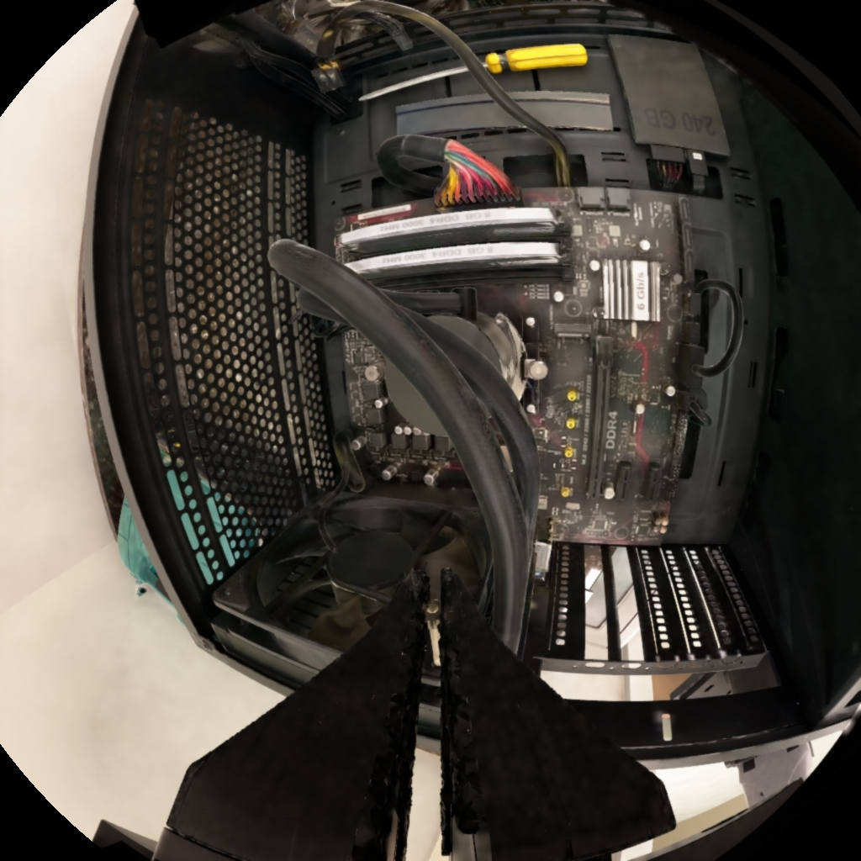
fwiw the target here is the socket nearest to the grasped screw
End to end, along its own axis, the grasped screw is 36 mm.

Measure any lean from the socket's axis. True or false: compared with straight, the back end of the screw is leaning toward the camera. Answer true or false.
true

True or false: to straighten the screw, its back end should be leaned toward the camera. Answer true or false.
false
